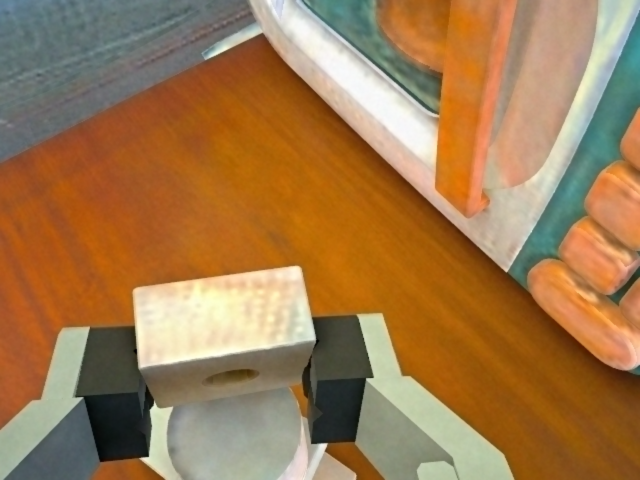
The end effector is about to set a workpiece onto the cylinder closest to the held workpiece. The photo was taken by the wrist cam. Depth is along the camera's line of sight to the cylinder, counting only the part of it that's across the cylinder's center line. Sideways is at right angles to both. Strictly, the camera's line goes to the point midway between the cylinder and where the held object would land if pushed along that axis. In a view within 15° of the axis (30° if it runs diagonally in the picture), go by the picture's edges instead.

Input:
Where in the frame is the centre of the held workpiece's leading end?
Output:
(226, 363)
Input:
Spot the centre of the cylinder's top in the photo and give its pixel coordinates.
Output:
(234, 427)
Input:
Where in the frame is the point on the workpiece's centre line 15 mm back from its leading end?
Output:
(225, 340)
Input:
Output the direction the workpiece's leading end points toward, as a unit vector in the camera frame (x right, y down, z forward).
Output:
[-0.12, 0.46, 0.88]
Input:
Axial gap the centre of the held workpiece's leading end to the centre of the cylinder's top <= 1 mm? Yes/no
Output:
No
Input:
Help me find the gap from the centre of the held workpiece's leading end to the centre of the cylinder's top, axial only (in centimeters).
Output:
0.88
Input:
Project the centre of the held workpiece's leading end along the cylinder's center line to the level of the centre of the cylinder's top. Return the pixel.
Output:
(232, 377)
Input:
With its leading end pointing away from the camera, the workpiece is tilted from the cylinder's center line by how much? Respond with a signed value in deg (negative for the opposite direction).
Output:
7
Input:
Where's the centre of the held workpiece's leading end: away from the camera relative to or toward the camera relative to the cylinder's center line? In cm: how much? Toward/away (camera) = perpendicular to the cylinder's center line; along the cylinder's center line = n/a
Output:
1.02 cm away
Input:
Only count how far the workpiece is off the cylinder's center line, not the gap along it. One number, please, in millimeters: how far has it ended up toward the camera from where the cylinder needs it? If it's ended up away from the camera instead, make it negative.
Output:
-10.2 mm
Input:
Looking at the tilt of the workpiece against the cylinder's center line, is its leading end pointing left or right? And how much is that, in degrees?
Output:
5° left
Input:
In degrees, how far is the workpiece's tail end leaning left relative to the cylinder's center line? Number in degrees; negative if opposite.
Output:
-5
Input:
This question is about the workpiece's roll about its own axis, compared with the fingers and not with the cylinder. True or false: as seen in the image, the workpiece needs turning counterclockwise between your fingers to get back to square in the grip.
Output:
False
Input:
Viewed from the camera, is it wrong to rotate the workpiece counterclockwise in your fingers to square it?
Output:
Yes
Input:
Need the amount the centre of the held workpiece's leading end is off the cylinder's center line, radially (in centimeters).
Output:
1.10
